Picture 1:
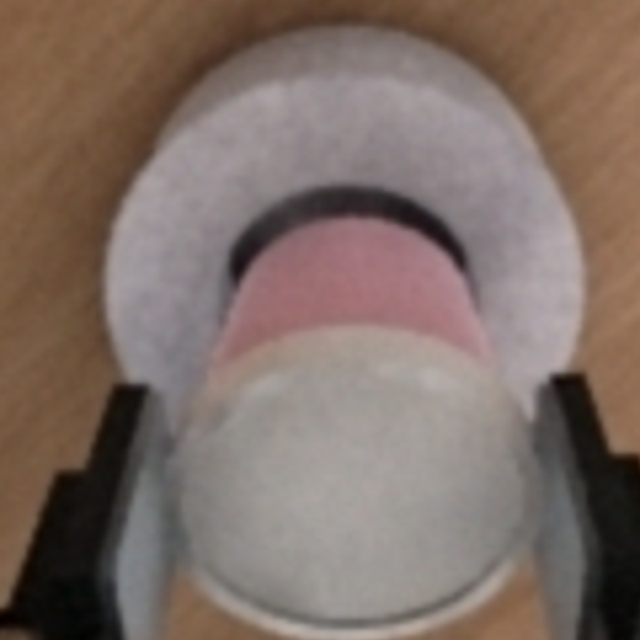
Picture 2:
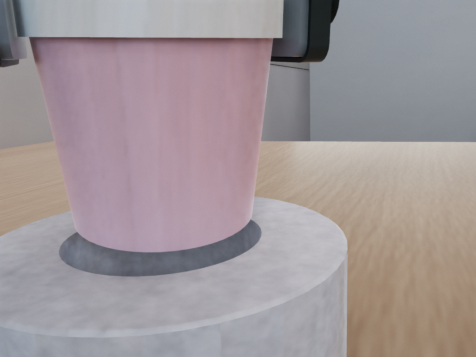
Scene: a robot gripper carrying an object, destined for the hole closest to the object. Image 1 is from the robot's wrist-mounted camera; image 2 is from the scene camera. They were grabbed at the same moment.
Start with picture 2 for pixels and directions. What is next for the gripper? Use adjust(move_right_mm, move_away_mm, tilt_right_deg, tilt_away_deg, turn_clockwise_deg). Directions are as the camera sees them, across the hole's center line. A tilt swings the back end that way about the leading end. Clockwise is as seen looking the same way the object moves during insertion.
adjust(-1.0, -0.3, -1, 7, 0)
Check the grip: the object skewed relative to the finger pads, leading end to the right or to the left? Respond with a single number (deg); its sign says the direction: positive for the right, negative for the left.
0.1
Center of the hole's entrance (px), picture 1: (348, 307)
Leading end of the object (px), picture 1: (353, 321)
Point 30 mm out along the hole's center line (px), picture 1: (347, 387)
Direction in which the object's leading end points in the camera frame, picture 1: [-0.06, -0.52, 0.85]
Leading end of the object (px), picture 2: (165, 211)
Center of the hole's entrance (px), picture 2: (163, 235)
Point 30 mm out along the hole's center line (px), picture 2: (154, 117)
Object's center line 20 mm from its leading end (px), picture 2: (161, 133)
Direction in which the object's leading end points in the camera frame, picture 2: [0.00, 0.95, 0.31]
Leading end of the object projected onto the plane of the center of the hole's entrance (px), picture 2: (167, 234)
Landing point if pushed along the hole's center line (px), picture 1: (353, 306)
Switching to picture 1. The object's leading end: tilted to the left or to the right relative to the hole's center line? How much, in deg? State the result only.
0.2 deg left
